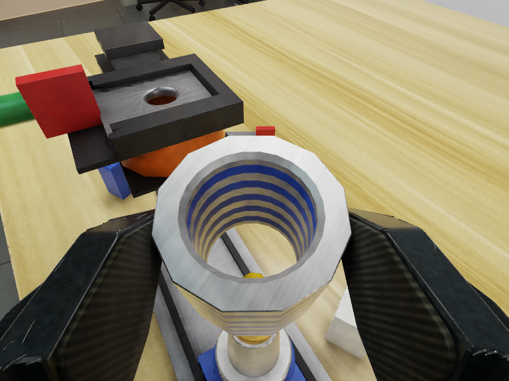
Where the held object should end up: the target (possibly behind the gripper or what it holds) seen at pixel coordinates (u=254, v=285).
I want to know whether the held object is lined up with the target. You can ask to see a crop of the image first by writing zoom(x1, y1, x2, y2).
zoom(150, 150, 360, 360)
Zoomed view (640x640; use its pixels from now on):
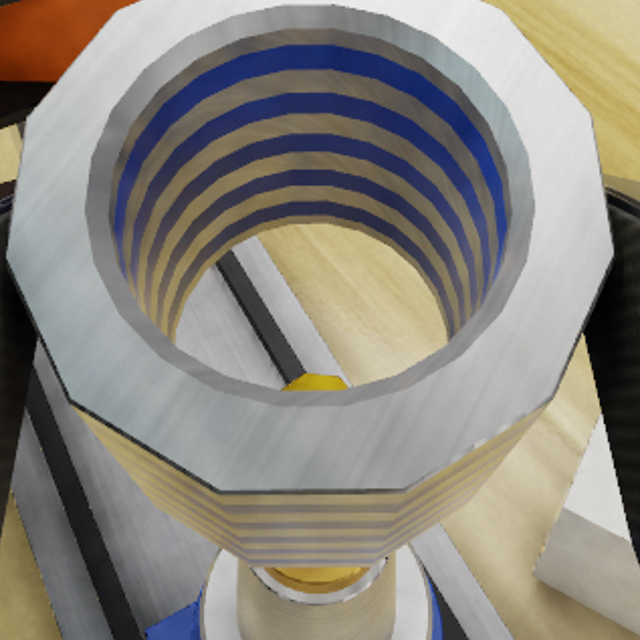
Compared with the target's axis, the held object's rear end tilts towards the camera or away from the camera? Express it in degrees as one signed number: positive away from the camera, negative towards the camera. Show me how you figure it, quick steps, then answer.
If it were straight, the held object would be seen about 30° from end-on
It's seen about 17° from end-on
Its rear end leans 30 - 17 = 13° towards the camera, so its bottom points away from the camera
Answer: -13
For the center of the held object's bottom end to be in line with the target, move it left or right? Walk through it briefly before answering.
Bottom at (311, 352), target at (317, 412)
Gap along the axis ≈ 18.4 mm
Pushed straight on, it lands at (311, 425)
Its miss has a component of 6.3 px left
Scale that way ≈ 7.62 px/mm
Offset = 6.3 / 7.62 = 0.8 mm
Answer: Right
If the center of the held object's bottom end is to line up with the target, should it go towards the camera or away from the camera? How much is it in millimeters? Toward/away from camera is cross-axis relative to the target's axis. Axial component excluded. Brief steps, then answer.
Bottom at (311, 352), target at (317, 412)
Gap along the axis ≈ 18.4 mm
Pushed straight on, it lands at (311, 425)
Its miss has a component of 13.3 px towards the camera
Scale that way ≈ 7.11 px/mm
Offset = 13.3 / 7.11 = 1.9 mm
Answer: Away, 1.9 mm
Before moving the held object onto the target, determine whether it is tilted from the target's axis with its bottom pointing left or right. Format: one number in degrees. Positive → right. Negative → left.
0
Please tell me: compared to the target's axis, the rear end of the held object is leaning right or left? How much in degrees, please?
0°
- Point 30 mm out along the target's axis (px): (318, 282)
